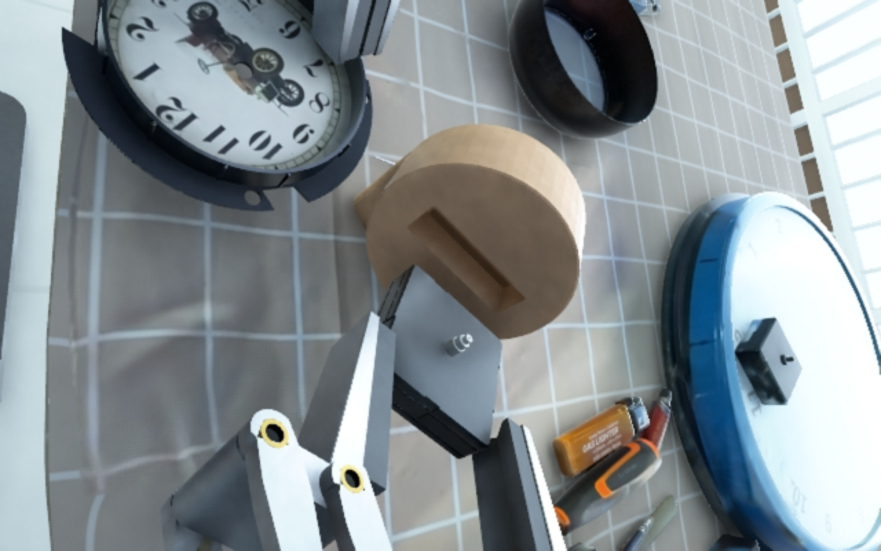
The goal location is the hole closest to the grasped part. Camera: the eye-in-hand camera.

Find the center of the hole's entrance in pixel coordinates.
(467, 263)
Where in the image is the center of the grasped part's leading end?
(448, 311)
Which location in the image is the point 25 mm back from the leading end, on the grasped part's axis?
(438, 351)
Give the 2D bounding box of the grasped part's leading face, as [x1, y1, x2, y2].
[391, 261, 503, 355]
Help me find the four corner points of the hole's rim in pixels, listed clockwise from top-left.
(406, 227), (433, 205), (526, 298), (496, 314)
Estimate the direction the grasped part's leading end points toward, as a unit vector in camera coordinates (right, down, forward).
[0.19, -0.60, 0.78]
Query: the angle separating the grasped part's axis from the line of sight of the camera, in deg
42
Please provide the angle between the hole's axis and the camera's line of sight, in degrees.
40
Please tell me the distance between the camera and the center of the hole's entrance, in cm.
22.3 cm
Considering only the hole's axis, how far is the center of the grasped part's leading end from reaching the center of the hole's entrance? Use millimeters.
14.4 mm
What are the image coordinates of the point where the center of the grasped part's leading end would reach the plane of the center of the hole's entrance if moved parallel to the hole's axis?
(457, 290)
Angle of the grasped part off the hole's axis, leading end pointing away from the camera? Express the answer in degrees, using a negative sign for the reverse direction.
4
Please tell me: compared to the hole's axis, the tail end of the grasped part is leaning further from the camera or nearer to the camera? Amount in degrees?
4 degrees nearer
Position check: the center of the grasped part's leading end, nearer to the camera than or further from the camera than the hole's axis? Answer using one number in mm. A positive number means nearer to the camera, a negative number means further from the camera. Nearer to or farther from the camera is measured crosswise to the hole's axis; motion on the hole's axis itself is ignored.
-17.0
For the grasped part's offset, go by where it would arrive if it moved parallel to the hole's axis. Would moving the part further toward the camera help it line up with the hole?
Yes
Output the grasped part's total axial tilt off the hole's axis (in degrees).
6
